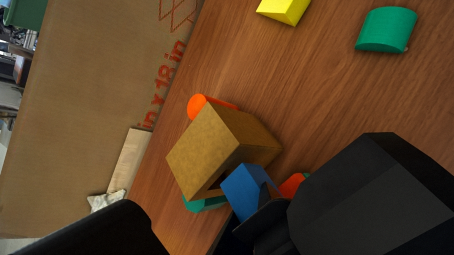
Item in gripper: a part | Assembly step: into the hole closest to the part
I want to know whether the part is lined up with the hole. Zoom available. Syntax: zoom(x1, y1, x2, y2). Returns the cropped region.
zoom(170, 120, 270, 220)
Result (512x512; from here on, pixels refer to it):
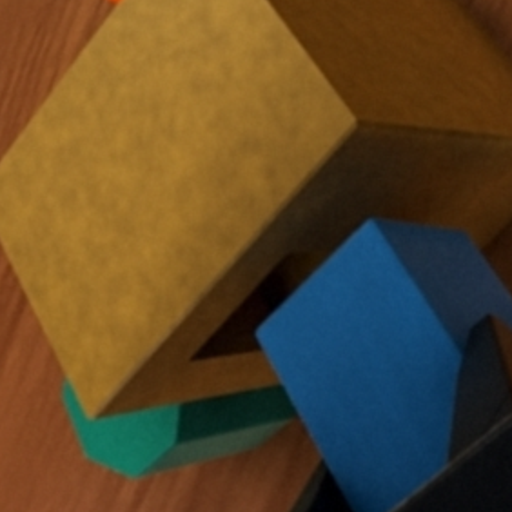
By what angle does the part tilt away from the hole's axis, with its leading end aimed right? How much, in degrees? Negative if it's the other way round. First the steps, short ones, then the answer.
Leading end at (362, 278)
20 mm back along its center line: (428, 382)
If it were straight, that would be at (433, 381)
The difference has a component of 4.6 px left
At about 6.52 px/mm, that's 4.6 / 6.52 = 0.7 mm
Its back end leans asin(0.7 / 20) = 2° that way, so its leading end points right
=> 2
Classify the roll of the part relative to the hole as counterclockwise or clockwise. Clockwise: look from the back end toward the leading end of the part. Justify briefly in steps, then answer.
Across its leading end, its midline runs from (307, 331) to (419, 222)
Matched to the hole, that would run from (310, 331) to (417, 222)
So it's rolled about 3° clockwise
=> Clockwise
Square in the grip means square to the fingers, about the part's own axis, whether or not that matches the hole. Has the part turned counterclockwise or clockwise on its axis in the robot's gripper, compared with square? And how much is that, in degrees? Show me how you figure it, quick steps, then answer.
Across its leading end, its midline runs from (307, 331) to (419, 222)
Square in the fingers, that would run from (308, 331) to (418, 222)
So it's rolled about 1° clockwise
=> Clockwise, 1°
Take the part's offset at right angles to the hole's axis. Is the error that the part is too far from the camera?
No
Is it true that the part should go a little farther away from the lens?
Yes
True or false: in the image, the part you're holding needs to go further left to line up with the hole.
True
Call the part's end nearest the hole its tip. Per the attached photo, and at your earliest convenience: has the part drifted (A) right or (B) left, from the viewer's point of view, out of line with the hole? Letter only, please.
A
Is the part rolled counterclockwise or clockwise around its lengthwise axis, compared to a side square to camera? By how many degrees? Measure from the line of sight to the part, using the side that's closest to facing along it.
Counterclockwise, 27°
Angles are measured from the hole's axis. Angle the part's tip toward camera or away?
toward
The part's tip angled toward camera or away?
away
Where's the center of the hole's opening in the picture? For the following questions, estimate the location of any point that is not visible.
(291, 303)
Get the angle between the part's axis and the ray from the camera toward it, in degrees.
68°
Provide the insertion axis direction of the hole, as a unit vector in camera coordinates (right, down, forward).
[-0.52, -0.69, 0.51]
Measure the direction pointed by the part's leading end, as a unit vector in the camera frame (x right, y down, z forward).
[-0.47, -0.68, 0.55]
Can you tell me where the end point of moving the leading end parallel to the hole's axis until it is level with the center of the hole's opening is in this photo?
(334, 237)
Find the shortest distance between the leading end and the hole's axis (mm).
19.1 mm
